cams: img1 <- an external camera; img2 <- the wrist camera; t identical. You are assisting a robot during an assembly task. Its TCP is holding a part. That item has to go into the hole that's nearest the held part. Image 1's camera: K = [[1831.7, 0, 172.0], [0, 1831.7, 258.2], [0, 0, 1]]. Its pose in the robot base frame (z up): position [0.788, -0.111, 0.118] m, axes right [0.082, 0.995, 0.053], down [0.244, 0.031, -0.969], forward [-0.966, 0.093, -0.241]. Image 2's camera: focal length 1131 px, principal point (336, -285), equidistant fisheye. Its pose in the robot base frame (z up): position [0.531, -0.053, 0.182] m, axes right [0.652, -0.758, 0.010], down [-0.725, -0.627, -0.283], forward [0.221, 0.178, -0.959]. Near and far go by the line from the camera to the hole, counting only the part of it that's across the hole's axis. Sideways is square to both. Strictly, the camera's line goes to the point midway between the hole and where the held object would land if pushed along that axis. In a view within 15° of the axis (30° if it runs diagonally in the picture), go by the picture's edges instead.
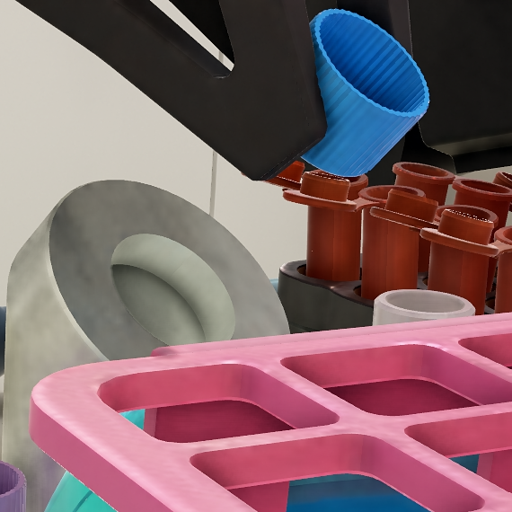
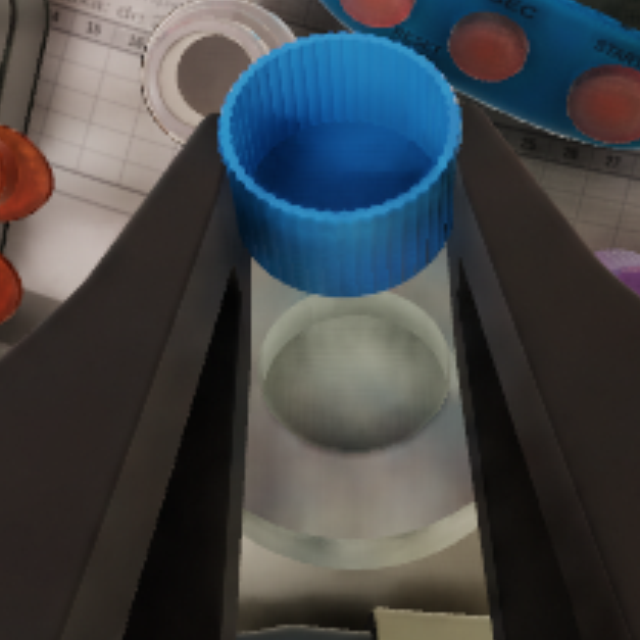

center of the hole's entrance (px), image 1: (174, 292)
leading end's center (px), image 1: (314, 125)
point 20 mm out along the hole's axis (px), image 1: (243, 218)
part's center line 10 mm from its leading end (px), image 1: (355, 81)
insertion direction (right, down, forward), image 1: [-0.54, 0.59, 0.60]
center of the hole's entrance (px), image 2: (354, 367)
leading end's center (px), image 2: (345, 207)
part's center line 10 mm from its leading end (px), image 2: (341, 148)
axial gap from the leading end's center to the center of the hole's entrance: 40.6 mm
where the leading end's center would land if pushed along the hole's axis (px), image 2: (353, 379)
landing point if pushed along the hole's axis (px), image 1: (169, 283)
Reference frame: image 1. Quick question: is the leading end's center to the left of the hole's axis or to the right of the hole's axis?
left
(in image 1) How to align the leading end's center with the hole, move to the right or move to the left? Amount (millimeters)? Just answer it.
right, 1.5 mm
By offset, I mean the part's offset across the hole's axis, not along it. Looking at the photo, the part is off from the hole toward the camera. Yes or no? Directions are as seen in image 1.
No
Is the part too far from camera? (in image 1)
Yes
